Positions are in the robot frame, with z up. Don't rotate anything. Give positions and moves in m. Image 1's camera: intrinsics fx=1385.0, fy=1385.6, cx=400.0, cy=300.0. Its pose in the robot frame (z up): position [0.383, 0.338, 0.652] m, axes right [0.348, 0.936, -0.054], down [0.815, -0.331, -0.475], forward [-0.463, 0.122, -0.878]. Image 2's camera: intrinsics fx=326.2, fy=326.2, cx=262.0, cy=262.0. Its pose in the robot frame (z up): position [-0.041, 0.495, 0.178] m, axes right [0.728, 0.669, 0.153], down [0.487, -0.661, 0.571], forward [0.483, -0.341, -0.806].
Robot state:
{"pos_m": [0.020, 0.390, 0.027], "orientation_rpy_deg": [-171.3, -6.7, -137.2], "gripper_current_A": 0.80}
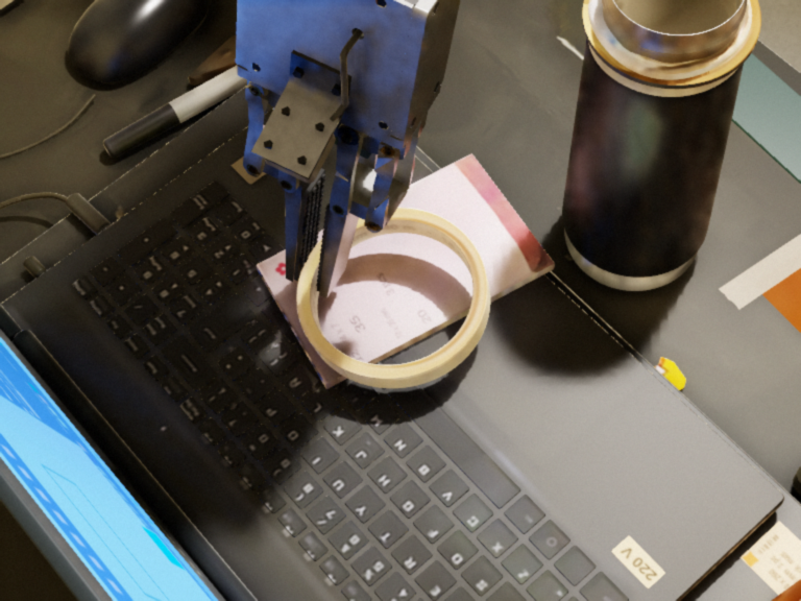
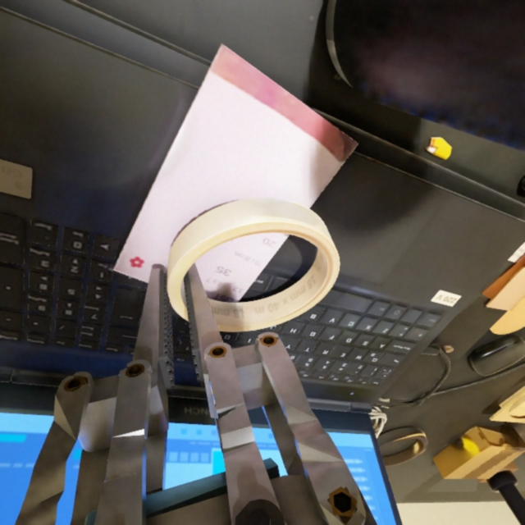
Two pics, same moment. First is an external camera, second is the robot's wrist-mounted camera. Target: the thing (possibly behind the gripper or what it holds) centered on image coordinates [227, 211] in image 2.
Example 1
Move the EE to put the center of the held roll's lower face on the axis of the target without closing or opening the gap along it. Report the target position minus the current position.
[-0.028, 0.013, 0.000]

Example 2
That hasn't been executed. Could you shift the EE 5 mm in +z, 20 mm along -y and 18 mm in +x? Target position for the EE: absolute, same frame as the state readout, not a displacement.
[0.038, 0.370, 0.032]
